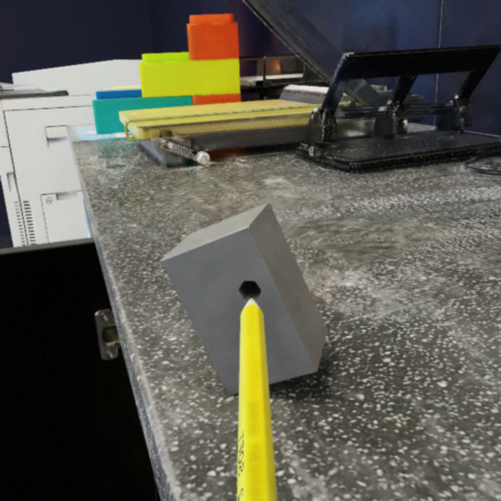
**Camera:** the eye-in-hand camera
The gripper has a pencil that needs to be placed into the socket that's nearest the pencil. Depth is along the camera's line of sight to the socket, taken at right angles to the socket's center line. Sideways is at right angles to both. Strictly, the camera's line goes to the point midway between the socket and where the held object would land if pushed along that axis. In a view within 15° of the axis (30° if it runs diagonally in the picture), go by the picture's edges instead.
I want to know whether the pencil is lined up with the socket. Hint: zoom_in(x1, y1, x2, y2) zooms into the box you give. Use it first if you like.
zoom_in(210, 250, 310, 350)
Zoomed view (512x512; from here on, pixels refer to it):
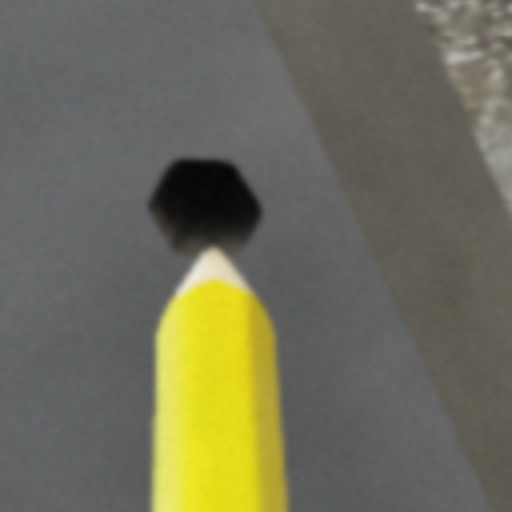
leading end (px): [213, 245]
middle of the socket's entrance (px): [204, 209]
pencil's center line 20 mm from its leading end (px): [216, 372]
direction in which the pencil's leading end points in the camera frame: [-0.01, -0.31, 0.95]
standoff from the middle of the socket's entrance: 1.11 cm
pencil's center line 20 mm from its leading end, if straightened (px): [134, 377]

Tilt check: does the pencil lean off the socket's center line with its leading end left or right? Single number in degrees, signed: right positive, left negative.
-12

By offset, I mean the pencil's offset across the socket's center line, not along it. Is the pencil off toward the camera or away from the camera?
toward the camera

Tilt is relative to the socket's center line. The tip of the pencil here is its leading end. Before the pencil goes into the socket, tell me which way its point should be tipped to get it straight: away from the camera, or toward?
Toward

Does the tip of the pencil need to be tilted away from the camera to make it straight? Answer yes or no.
no
